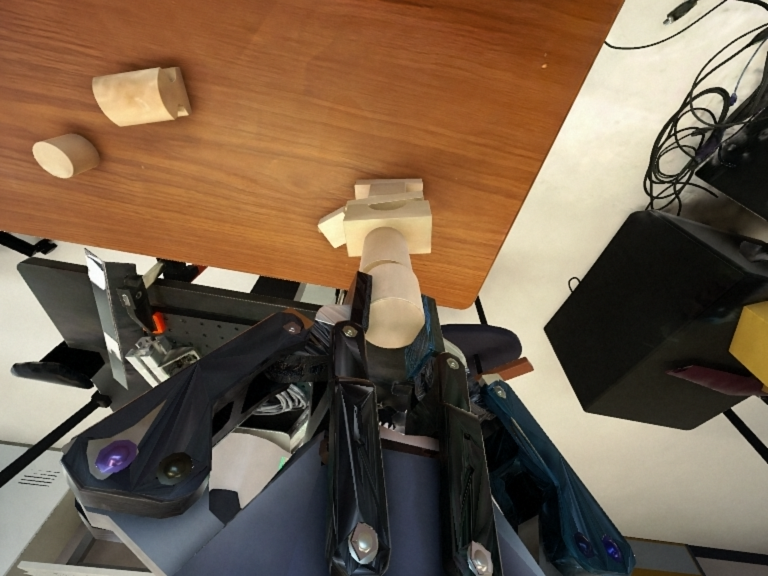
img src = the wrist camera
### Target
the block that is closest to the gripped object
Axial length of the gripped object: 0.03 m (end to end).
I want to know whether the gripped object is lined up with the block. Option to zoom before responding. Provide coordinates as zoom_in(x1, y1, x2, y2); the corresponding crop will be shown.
zoom_in(290, 190, 450, 350)
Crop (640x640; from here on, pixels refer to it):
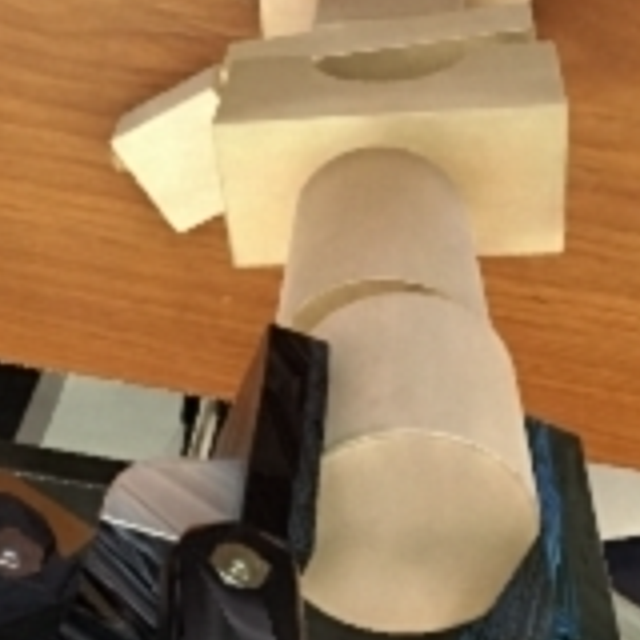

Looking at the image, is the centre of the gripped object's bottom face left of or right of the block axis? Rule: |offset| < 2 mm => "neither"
Right

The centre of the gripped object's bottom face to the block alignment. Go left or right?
Left

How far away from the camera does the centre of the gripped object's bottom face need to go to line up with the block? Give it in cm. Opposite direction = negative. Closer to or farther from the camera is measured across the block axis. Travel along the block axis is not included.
0.56

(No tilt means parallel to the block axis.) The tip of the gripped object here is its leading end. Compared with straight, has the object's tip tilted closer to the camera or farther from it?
Farther from the camera.

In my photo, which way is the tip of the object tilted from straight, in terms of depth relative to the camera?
Away from the camera

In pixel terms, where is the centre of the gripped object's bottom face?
[401, 388]

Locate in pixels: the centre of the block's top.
[383, 376]

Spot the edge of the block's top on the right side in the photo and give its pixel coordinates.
[499, 381]

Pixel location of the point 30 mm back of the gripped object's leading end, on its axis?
[407, 541]

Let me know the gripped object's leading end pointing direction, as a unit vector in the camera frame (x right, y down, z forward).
[0.00, -0.55, 0.84]

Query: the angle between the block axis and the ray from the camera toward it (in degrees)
38 degrees

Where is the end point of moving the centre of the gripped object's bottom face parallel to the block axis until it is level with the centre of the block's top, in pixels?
[403, 343]

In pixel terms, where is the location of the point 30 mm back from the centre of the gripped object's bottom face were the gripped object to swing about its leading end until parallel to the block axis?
[396, 558]
